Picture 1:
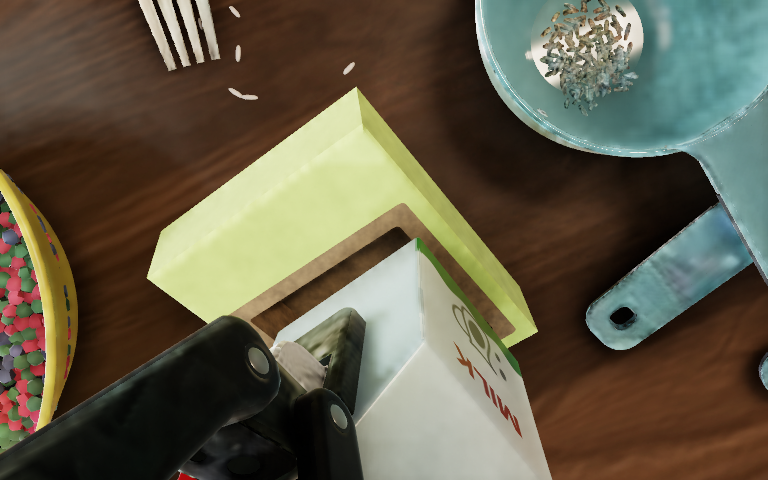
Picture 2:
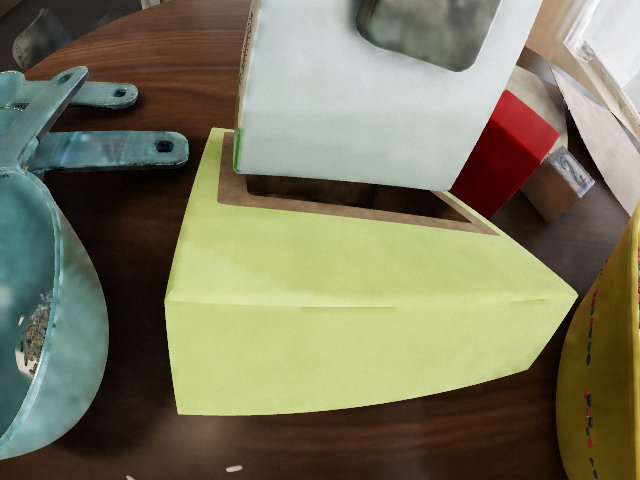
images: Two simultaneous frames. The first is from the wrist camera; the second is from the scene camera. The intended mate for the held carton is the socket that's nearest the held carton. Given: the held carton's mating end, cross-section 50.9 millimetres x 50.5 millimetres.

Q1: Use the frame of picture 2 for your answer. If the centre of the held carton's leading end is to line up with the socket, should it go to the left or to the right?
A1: Right
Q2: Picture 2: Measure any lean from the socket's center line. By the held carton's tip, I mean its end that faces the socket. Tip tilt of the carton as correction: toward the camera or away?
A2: As correction, the tip should be tilted 16.7° toward the camera.
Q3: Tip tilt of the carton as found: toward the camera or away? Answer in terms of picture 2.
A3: As found, the tip is tilted 16.7° away from the camera.
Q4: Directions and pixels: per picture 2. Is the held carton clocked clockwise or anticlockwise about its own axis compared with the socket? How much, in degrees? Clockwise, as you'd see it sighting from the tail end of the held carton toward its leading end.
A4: 0.7° anticlockwise
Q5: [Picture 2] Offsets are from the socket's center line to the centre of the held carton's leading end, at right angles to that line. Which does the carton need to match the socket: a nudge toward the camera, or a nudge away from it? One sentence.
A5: It needs a nudge toward the camera.
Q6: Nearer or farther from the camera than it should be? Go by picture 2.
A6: farther
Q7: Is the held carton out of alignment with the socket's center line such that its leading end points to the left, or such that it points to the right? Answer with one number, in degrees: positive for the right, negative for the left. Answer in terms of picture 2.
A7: -2.5
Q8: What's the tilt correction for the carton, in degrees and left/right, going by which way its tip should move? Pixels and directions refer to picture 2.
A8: 2.5° right
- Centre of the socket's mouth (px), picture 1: (376, 325)
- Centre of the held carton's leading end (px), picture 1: (398, 347)
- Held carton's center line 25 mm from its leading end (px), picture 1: (398, 399)
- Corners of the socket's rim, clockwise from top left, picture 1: (248, 320), (398, 224), (495, 330), (358, 406)
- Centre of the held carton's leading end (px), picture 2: (329, 129)
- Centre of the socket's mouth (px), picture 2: (341, 170)
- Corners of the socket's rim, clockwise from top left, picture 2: (240, 135), (386, 159), (473, 223), (247, 195)
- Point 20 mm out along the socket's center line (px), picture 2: (359, 99)
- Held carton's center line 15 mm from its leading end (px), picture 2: (344, 77)
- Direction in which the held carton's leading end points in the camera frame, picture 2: [-0.23, 0.70, 0.68]
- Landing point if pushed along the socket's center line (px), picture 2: (321, 164)
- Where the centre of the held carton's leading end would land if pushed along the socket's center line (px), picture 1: (394, 322)
